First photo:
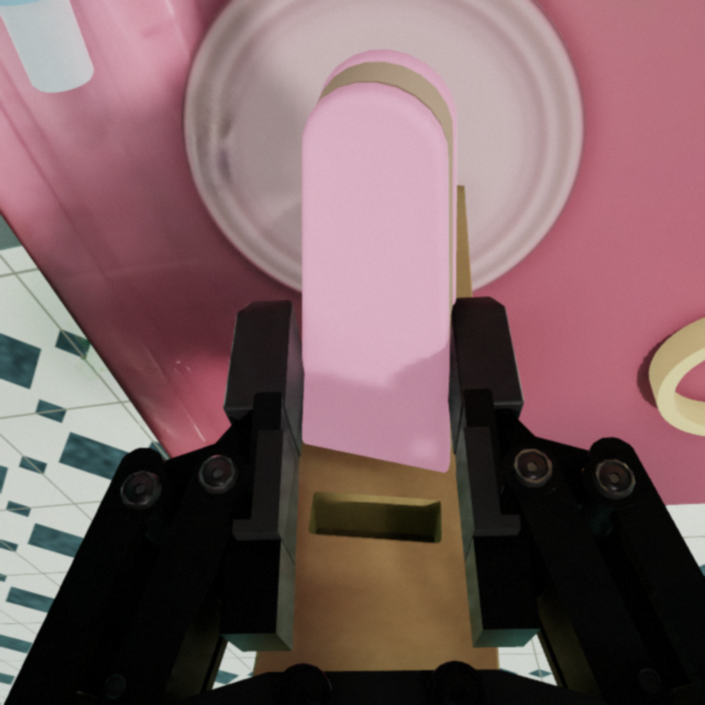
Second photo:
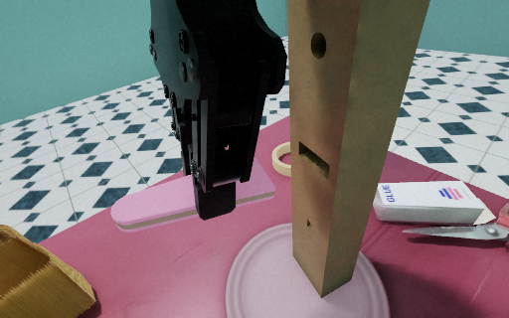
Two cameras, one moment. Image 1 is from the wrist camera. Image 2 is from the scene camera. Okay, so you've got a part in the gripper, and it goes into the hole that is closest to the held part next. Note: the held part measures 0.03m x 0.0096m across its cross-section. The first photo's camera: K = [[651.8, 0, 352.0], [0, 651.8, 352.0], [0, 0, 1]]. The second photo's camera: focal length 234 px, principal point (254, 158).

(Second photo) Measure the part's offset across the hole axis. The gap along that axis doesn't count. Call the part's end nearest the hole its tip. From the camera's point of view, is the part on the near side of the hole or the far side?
The near side.
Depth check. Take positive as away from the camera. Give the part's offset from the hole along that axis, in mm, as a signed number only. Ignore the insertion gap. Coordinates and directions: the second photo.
-2
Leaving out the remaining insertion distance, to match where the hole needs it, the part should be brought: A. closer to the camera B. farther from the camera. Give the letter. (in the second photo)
B
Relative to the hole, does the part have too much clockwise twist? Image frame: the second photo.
Yes.
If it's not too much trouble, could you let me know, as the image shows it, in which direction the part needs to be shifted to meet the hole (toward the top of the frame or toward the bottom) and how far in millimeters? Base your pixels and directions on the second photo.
Toward the bottom of the frame, 2 mm
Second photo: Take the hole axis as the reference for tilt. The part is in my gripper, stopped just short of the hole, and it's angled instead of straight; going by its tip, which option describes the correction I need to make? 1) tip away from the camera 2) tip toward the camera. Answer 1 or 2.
2
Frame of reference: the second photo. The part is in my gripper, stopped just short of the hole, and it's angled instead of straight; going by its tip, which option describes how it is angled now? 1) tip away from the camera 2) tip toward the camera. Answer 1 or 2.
1
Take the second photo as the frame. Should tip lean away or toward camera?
toward
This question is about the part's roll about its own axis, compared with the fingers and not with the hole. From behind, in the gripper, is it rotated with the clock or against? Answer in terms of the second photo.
with
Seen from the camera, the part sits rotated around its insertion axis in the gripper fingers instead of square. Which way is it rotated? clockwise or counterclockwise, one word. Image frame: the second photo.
clockwise
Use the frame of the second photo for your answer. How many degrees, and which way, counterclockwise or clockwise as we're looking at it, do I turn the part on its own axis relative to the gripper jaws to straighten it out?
14 degrees counterclockwise
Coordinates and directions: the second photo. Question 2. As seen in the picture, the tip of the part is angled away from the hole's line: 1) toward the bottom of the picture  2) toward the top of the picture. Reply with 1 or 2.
1
